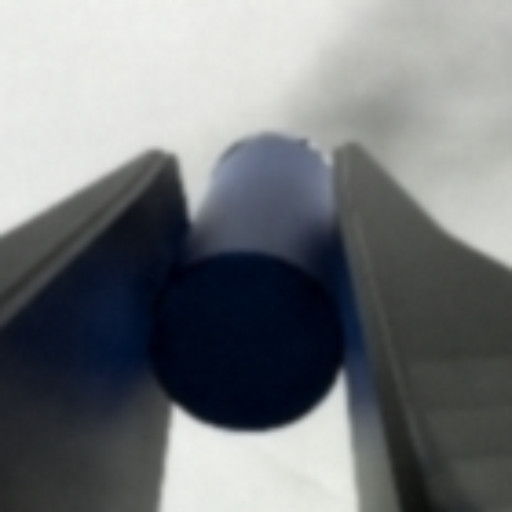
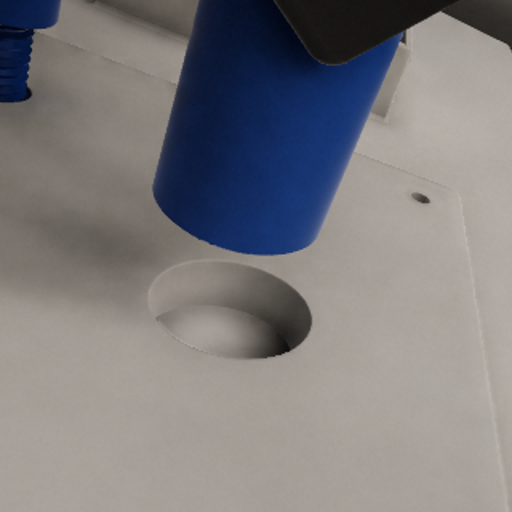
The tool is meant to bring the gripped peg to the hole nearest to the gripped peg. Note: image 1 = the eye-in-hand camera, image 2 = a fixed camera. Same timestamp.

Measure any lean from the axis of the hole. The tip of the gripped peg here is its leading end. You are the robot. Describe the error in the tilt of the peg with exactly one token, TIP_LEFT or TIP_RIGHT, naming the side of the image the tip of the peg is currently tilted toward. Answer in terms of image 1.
TIP_RIGHT
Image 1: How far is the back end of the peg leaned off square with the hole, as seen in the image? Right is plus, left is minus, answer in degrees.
-3.4°
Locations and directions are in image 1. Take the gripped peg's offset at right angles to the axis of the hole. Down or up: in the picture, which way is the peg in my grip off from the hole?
up
